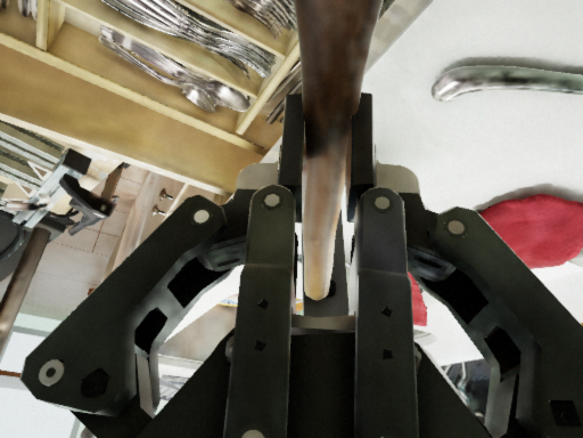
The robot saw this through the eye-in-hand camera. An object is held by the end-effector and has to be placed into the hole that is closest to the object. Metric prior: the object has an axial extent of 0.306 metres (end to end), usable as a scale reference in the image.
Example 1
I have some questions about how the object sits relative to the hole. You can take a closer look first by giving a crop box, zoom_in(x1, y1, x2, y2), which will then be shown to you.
zoom_in(270, 230, 390, 350)
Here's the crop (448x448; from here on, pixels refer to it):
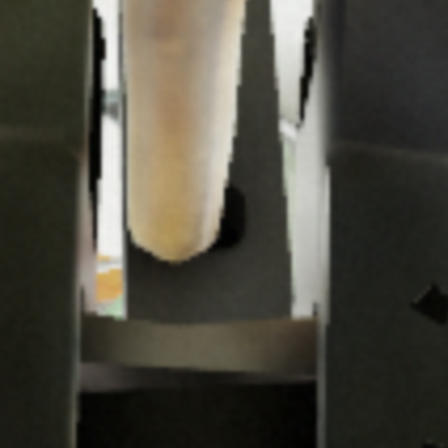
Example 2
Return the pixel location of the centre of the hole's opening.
(199, 214)
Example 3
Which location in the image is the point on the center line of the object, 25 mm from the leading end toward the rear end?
(177, 175)
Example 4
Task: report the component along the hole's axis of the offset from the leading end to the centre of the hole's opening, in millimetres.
0.3
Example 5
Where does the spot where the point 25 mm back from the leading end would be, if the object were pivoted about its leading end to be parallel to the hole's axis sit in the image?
(178, 173)
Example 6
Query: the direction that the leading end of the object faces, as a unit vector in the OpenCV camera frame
[0.03, 0.48, 0.87]
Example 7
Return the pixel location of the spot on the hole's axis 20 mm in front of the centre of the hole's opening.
(205, 171)
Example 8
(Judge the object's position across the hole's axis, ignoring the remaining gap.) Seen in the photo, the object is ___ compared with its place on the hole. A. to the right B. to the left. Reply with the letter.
B
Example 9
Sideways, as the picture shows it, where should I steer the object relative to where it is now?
Further right
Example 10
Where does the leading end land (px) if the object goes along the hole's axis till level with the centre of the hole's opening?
(173, 226)
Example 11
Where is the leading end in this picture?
(173, 226)
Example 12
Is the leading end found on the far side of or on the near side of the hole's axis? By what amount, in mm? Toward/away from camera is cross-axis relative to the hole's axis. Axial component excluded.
3.0 mm to the near side
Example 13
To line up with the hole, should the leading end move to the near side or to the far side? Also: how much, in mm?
3.0 mm to the far side
